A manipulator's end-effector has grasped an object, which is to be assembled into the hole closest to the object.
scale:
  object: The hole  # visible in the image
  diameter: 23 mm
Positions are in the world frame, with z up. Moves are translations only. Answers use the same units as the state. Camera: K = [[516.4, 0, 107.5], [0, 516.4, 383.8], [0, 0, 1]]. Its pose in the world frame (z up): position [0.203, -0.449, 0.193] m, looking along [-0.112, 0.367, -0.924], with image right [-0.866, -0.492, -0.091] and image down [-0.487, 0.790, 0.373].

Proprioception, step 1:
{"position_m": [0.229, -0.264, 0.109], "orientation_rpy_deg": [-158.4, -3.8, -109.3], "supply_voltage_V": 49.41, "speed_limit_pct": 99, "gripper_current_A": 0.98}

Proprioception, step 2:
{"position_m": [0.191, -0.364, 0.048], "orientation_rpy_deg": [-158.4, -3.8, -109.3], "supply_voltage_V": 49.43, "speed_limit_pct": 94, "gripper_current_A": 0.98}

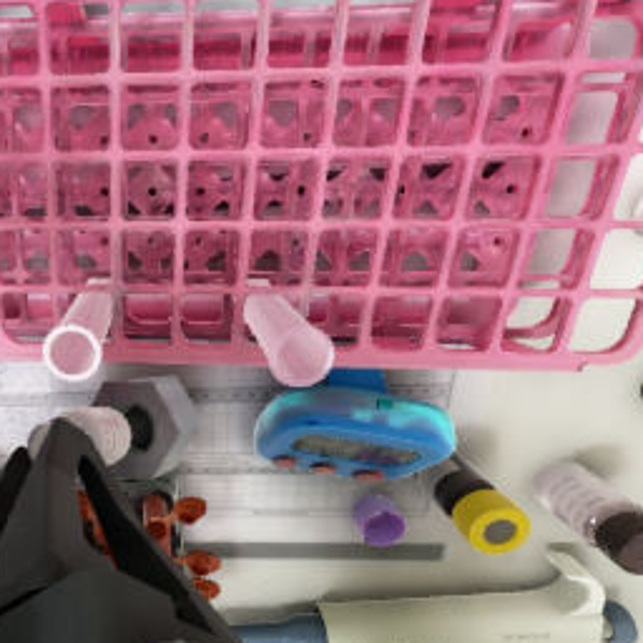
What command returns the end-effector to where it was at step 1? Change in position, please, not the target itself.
[0.038, 0.100, 0.061]
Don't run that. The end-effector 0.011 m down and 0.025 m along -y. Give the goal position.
[0.191, -0.389, 0.037]
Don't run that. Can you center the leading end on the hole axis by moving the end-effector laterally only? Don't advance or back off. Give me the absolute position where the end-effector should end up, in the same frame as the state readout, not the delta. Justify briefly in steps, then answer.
Now at [0.191, -0.364, 0.048]
Move by [-0.002, -0.003, 0.001]
x: 0.191 - 0.002 = 0.189
y: -0.364 - 0.003 = -0.367
z: 0.048 + 0.001 = 0.049
So: [0.189, -0.367, 0.049]
